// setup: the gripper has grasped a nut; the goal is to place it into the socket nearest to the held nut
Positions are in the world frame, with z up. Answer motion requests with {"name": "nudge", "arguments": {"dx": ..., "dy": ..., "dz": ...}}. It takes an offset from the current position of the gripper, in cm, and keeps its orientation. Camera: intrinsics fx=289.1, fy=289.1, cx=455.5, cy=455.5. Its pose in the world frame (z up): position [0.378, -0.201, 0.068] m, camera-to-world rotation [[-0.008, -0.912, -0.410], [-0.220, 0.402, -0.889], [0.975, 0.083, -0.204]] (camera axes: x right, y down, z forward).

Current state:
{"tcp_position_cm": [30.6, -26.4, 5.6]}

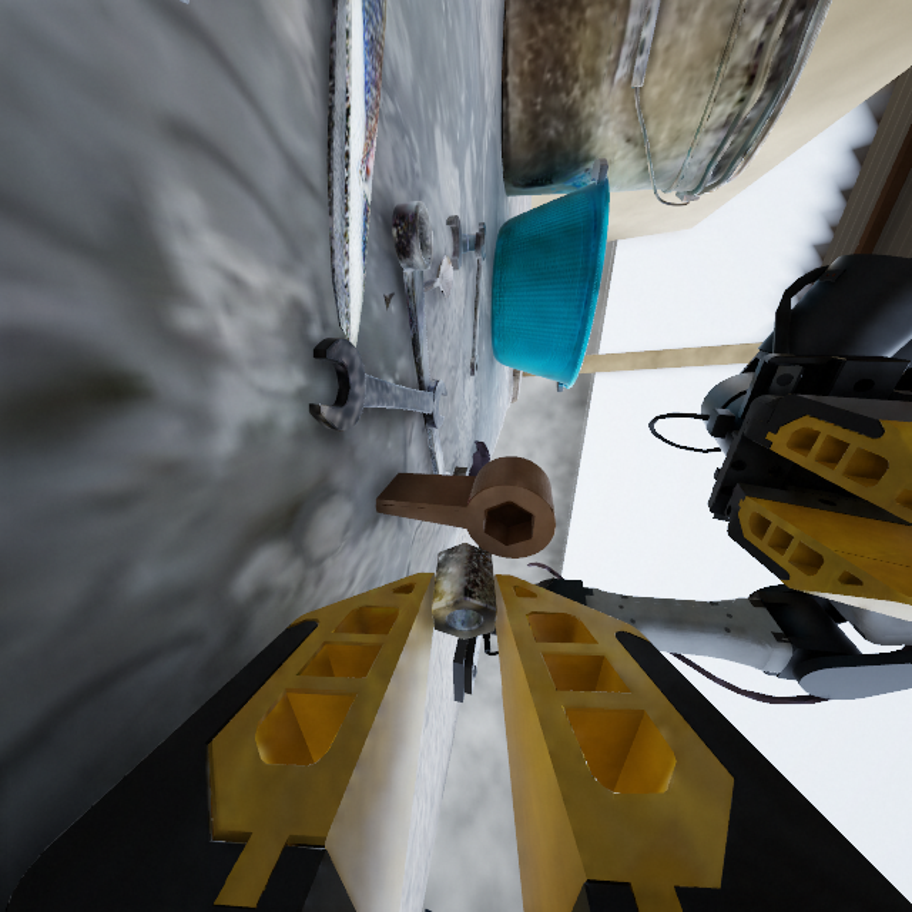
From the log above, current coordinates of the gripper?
[30.6, -26.4, 5.6]

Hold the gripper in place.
{"name": "nudge", "arguments": {"dx": 0.0, "dy": 0.0, "dz": 0.0}}

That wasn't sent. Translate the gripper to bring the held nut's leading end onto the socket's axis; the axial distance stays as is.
{"name": "nudge", "arguments": {"dx": 0.4, "dy": 0.0, "dz": 1.3}}
